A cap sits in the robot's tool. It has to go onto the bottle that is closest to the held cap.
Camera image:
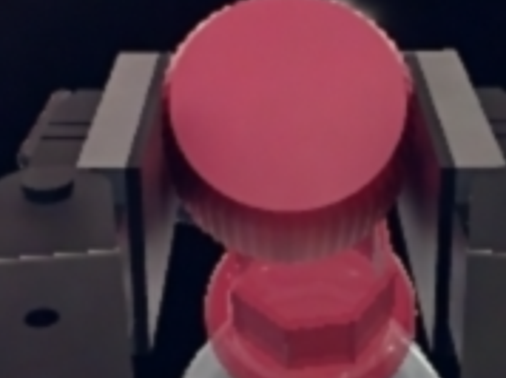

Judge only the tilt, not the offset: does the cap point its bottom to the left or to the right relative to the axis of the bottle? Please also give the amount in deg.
1° left

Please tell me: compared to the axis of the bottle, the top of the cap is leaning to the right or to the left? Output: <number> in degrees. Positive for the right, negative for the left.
1

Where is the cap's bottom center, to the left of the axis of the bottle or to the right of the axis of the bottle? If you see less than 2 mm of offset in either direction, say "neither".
left

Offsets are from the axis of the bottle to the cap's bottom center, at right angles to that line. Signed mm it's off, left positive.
2.5 mm

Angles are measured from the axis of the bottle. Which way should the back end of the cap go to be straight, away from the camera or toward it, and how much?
Away from the camera, 15 degrees.

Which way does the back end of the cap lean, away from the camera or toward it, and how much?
Toward the camera, 15 degrees.

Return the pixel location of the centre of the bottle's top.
[308, 251]

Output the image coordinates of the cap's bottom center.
[287, 146]

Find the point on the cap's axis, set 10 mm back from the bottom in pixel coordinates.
[287, 117]

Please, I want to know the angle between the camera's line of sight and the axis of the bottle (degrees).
31

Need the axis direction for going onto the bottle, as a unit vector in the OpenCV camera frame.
[0.07, 0.64, 0.77]

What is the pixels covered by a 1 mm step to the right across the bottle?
7.1

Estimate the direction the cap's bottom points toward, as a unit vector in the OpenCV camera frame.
[0.05, 0.41, 0.91]

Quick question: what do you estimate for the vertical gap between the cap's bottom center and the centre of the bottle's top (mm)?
24.8

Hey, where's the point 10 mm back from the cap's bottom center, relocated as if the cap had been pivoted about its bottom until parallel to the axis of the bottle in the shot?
[285, 97]

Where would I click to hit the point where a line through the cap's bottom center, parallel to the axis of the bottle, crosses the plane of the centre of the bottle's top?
[291, 248]

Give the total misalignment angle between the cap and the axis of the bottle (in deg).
16
